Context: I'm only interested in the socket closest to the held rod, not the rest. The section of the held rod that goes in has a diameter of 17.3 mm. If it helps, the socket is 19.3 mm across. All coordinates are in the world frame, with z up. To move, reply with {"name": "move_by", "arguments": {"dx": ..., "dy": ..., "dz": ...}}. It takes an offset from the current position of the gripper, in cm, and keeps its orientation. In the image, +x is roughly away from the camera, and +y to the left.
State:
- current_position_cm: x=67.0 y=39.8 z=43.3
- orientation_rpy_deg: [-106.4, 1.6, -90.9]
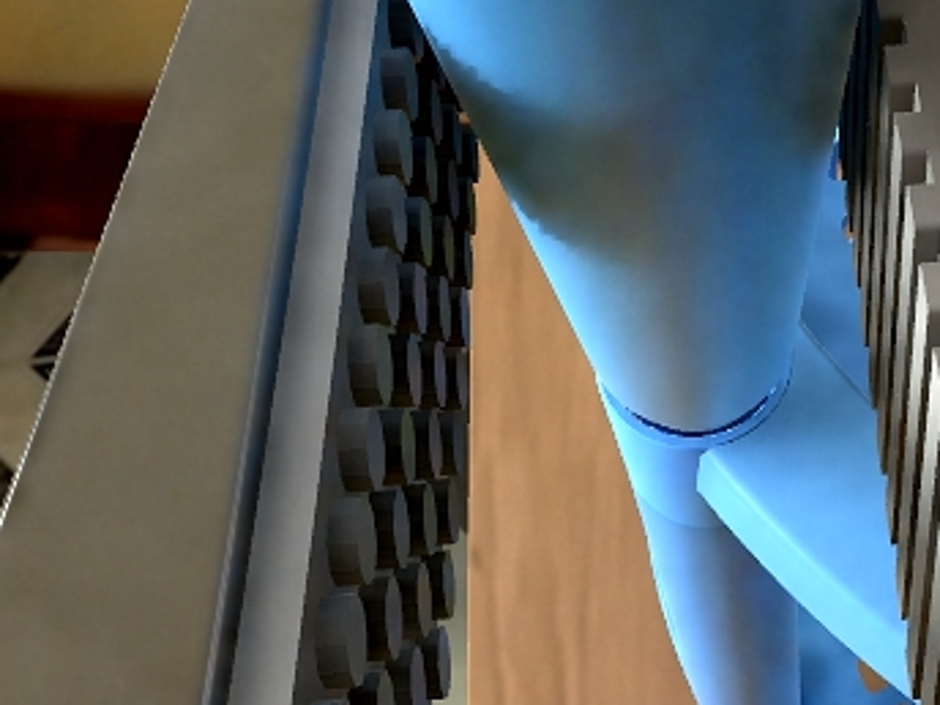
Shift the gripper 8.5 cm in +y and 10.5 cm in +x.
{"name": "move_by", "arguments": {"dx": 10.5, "dy": 8.5, "dz": 0.0}}

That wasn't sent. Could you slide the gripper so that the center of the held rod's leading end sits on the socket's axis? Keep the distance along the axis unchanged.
{"name": "move_by", "arguments": {"dx": 0.2, "dy": 0.0, "dz": 0.0}}
